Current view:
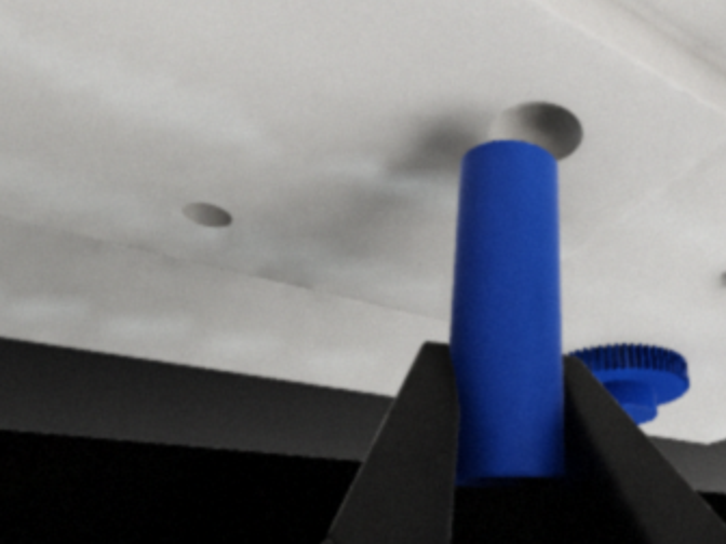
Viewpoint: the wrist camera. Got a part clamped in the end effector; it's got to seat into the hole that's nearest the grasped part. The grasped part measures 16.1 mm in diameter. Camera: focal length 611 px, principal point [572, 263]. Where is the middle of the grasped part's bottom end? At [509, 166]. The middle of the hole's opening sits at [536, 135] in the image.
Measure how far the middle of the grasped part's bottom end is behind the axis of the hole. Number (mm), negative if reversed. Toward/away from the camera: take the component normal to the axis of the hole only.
-6

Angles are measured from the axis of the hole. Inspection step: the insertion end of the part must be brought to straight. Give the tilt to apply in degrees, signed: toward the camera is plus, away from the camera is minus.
-5°

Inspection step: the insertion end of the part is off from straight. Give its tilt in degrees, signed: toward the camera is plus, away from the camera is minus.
5°

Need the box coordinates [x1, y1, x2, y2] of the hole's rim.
[490, 102, 581, 164]

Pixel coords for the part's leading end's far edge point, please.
[511, 192]

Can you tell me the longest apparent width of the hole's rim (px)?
92 px

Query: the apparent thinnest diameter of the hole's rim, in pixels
62 px

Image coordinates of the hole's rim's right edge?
[582, 135]

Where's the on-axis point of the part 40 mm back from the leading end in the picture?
[505, 412]

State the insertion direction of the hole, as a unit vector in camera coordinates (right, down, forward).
[-0.05, -0.87, 0.50]

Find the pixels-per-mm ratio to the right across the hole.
5.5

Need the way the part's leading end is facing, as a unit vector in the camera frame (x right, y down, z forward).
[-0.03, -0.91, 0.42]

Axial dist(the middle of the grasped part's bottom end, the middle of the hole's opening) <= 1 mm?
no

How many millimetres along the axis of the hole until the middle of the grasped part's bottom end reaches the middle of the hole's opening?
12 mm

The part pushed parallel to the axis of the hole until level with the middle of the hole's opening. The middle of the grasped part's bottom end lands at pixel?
[509, 112]

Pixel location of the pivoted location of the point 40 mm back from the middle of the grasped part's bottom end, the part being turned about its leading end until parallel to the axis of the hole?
[509, 405]

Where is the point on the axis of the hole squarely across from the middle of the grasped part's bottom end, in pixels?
[537, 188]

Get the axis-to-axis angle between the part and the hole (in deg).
5°
